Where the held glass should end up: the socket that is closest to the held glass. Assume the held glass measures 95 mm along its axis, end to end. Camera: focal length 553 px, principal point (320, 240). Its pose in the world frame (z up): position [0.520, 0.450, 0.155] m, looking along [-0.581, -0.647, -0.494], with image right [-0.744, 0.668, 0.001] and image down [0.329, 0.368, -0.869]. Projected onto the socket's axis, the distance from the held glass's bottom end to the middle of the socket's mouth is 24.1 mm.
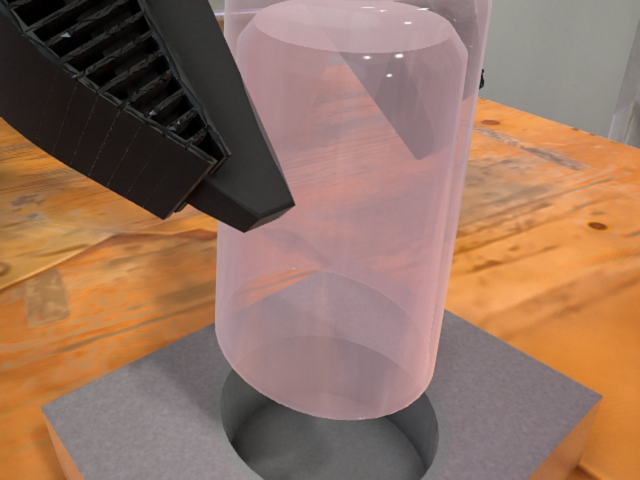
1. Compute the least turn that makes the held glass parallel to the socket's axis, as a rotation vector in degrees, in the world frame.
[5, 0, 0]

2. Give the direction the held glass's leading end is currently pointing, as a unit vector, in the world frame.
[0.00, -0.08, -1.00]

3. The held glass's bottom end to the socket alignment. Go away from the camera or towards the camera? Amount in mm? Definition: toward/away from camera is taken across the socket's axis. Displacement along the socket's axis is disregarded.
Towards, 4 mm

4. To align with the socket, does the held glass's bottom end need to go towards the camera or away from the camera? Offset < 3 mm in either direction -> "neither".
Towards

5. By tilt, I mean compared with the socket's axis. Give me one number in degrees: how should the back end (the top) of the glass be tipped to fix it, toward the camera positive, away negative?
-3°

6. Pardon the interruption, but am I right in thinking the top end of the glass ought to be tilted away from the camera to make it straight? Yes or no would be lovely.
Yes

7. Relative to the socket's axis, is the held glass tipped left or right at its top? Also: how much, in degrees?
Right, 3°

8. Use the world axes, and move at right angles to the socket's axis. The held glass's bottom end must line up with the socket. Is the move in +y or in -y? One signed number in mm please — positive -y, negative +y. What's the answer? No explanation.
-4

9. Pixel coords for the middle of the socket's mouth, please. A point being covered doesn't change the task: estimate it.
(326, 406)

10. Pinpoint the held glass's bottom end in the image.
(322, 333)

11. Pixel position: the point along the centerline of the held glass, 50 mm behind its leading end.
(335, 173)

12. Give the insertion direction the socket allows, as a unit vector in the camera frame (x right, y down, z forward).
[0.00, 0.87, 0.49]

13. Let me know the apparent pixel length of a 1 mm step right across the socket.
3.4

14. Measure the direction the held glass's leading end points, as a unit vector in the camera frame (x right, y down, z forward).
[-0.06, 0.84, 0.54]

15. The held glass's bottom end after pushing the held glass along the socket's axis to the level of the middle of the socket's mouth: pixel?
(322, 395)

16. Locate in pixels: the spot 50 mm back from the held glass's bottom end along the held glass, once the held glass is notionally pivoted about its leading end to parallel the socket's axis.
(323, 168)

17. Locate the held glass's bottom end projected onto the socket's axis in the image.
(326, 343)
